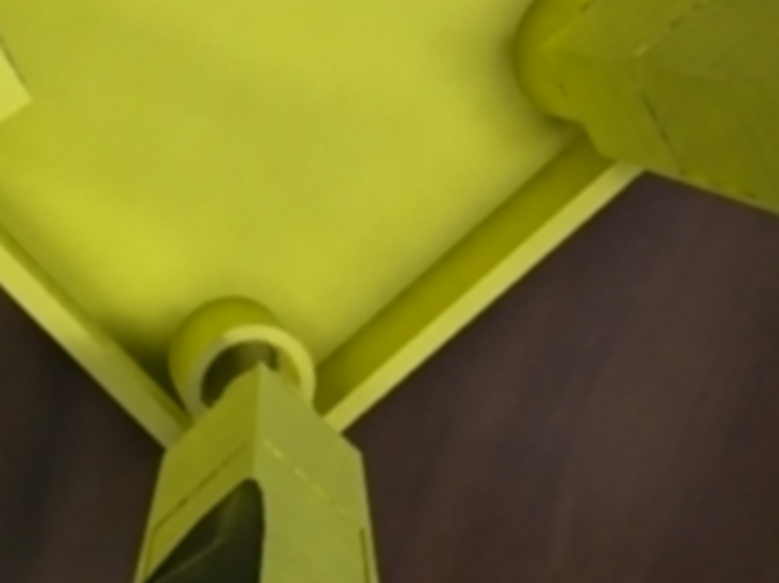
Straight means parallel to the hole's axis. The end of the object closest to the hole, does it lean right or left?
It leans right.
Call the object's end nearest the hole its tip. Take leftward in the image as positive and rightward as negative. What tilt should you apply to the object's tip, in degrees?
15°
